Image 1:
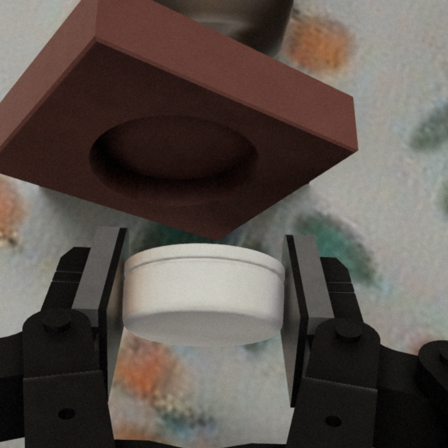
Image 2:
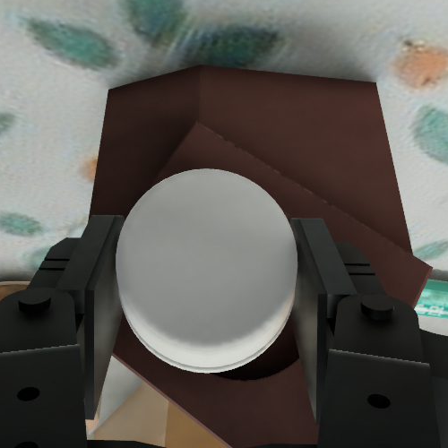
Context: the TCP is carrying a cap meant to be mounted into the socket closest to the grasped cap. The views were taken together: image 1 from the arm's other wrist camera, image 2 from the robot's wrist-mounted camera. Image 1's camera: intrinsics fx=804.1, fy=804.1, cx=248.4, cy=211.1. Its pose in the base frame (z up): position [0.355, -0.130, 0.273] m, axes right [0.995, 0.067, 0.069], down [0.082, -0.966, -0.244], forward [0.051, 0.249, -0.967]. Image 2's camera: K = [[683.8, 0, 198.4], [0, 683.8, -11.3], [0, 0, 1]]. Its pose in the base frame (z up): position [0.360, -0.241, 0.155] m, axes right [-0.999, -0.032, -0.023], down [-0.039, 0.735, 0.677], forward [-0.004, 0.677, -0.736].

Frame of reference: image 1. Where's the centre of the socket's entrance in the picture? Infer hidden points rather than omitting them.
(175, 164)

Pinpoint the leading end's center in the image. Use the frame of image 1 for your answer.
(204, 270)

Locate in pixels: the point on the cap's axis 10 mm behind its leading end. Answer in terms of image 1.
(203, 311)

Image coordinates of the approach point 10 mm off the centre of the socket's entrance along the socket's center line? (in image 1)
(174, 198)

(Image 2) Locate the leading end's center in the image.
(207, 274)

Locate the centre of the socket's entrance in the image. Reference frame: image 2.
(241, 282)

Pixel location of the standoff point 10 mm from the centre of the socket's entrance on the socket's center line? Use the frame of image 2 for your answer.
(241, 275)

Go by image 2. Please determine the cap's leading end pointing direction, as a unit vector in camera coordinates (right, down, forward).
[0.02, 0.64, 0.77]

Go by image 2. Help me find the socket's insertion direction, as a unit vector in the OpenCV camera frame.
[0.04, 0.54, 0.84]

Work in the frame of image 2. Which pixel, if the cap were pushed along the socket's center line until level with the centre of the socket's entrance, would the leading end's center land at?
(210, 298)

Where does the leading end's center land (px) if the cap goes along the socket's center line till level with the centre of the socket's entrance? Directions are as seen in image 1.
(205, 157)

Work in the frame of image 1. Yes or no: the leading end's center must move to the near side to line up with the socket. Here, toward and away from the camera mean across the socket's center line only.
No

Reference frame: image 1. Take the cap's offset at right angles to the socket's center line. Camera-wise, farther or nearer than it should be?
Nearer

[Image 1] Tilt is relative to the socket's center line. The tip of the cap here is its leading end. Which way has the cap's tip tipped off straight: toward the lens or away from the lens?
Toward the lens, by 7°.

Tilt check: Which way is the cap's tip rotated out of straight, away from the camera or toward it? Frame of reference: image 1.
The tip is rotated 7° toward the camera.

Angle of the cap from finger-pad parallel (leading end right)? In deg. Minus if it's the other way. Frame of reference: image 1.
-1
